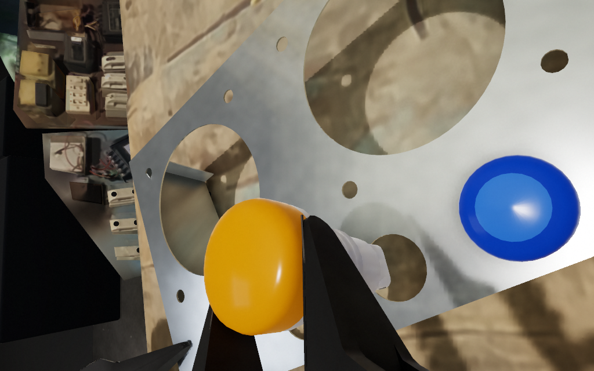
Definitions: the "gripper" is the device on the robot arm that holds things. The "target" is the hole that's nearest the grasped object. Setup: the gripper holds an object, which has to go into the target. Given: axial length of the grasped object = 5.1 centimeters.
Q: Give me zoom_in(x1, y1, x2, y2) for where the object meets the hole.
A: zoom_in(240, 81, 530, 371)
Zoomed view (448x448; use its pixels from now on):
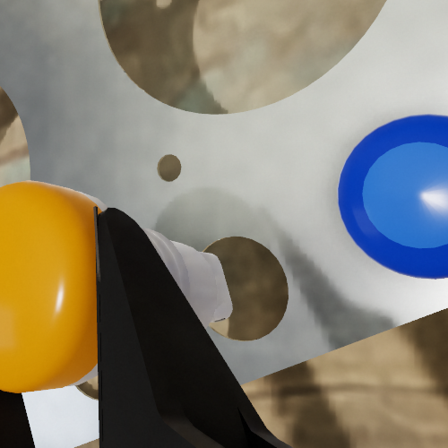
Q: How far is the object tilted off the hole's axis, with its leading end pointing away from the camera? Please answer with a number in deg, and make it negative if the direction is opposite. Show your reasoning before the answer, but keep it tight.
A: Leading end at [198, 294]
30 mm back along its center line: [95, 287]
If it were straight, that would be at [104, 314]
The difference has a component of 4.9 px farther from the camera
At about 5.38 px/mm, that's 4.9 / 5.38 = 0.9 mm
Its tail end leans asin(0.9 / 30) = 2° that way, so its leading end points closer to the camera
So: -2
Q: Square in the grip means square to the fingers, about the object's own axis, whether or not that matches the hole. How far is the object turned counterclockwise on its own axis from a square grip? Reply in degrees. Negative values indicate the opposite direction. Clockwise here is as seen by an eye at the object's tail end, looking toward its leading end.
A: -11
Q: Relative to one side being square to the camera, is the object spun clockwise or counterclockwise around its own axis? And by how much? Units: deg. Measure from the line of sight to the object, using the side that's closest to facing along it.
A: counterclockwise, 19°
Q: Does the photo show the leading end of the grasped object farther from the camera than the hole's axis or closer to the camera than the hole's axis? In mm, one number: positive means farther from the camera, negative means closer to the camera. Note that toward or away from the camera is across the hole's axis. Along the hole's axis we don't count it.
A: 0.2
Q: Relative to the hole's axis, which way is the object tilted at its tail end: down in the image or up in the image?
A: up
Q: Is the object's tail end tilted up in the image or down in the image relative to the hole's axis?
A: up
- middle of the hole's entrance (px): [237, 288]
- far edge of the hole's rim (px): [192, 297]
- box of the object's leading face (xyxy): [161, 253, 239, 334]
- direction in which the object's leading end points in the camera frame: [0.65, 0.19, 0.74]
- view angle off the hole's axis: 24°
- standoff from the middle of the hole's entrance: 17.2 mm
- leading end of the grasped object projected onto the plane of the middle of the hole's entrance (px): [235, 286]
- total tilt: 8°
